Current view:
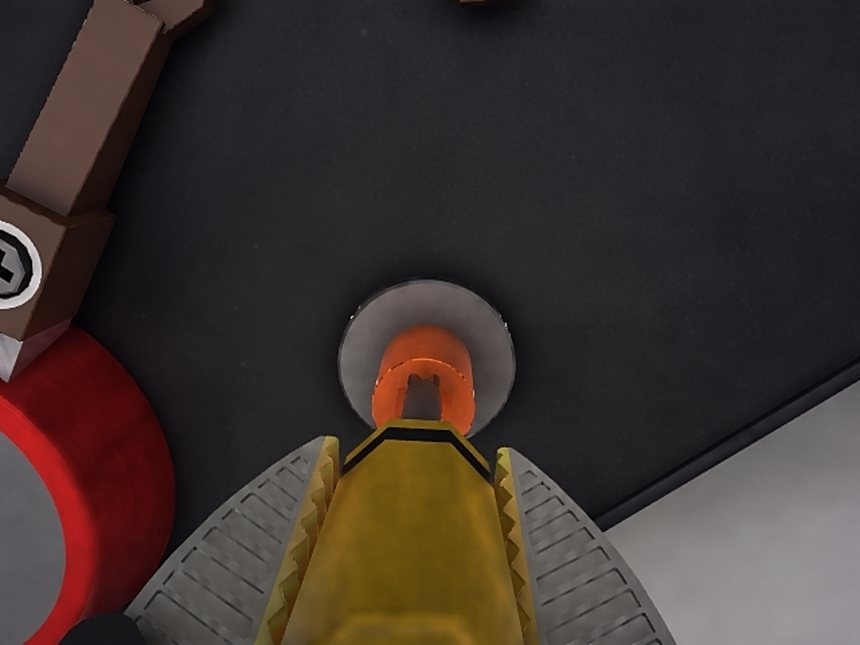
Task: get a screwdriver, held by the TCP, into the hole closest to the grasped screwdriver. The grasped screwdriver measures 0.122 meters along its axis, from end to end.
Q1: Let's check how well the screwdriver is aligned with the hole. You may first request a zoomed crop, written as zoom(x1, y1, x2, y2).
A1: zoom(330, 250, 520, 440)
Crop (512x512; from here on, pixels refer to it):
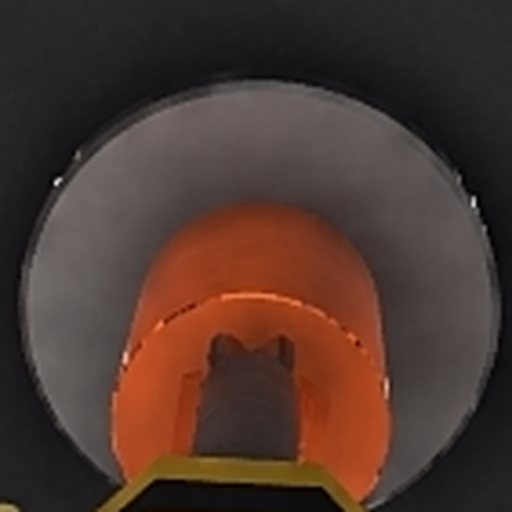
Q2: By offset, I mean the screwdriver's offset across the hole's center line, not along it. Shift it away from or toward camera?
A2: Away
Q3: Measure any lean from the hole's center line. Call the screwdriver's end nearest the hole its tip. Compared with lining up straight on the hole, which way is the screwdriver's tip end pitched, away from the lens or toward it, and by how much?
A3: Away from the lens, 6.4°
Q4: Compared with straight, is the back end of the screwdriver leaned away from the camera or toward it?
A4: Toward the camera
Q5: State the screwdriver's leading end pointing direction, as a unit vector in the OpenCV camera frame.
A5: [0.01, -0.17, 0.99]
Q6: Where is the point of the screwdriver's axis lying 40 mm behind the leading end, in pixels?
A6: (241, 506)
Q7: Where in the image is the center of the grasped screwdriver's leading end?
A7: (251, 368)
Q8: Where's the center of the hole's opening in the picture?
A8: (250, 426)
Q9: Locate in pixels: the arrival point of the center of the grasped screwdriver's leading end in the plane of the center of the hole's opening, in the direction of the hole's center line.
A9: (252, 361)
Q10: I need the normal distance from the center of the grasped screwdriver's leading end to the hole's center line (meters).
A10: 0.0070 m
